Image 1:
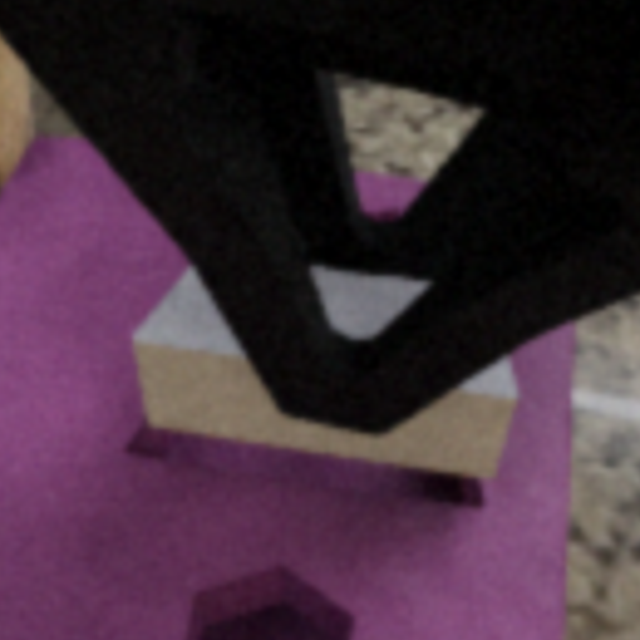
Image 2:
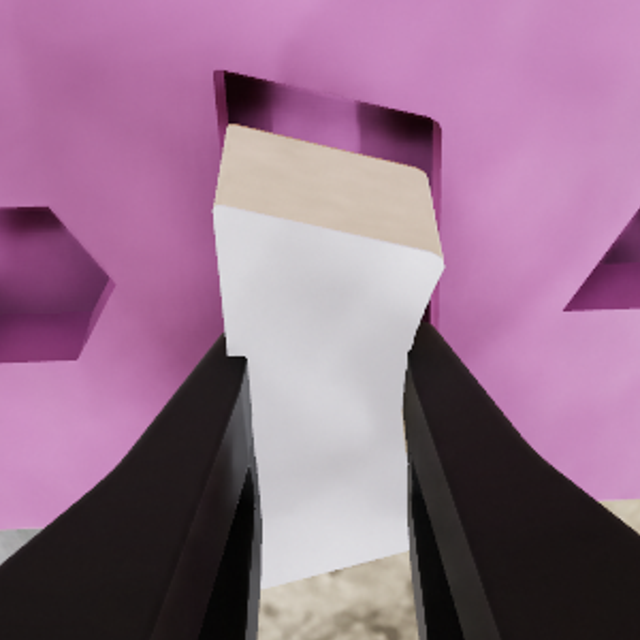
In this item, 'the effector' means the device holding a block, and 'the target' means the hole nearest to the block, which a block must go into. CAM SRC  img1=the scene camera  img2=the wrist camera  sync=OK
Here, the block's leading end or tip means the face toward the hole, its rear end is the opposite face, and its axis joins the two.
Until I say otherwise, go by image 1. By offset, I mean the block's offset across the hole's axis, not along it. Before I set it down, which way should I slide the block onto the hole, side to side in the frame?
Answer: Left
